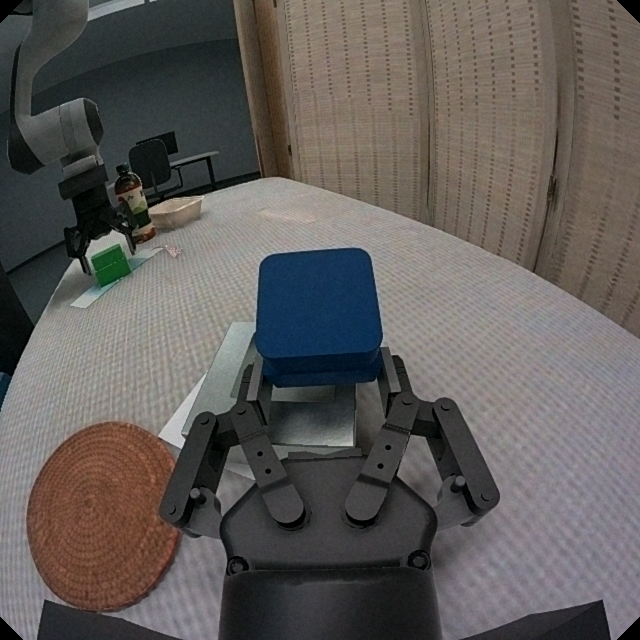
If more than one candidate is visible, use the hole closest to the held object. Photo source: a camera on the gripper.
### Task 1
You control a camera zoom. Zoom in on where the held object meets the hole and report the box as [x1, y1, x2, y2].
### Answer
[180, 140, 490, 450]
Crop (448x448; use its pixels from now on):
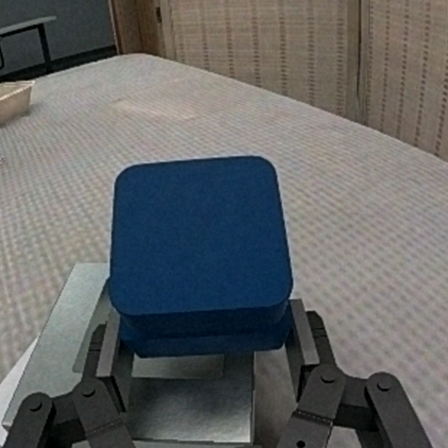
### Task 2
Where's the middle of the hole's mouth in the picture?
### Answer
(156, 320)
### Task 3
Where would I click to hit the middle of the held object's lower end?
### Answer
(205, 286)
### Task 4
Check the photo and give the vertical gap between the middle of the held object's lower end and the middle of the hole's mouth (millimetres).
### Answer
18.3
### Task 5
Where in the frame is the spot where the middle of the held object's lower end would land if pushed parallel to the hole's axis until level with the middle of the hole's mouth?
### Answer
(209, 314)
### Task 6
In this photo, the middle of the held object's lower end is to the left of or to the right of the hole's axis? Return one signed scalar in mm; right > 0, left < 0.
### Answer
25.7
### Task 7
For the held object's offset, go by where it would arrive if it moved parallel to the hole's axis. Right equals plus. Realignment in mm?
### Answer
-25.7 mm
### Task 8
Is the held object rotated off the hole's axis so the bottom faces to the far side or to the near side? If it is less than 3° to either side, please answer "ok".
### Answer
Far side
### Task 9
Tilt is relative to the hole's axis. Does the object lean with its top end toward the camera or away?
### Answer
toward
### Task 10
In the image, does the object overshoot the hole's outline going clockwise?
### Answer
No.
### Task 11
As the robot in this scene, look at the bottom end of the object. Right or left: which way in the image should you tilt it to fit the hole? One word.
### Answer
left
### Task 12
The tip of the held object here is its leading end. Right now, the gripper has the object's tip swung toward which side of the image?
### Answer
Right
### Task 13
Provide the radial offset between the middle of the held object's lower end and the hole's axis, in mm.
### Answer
25.8
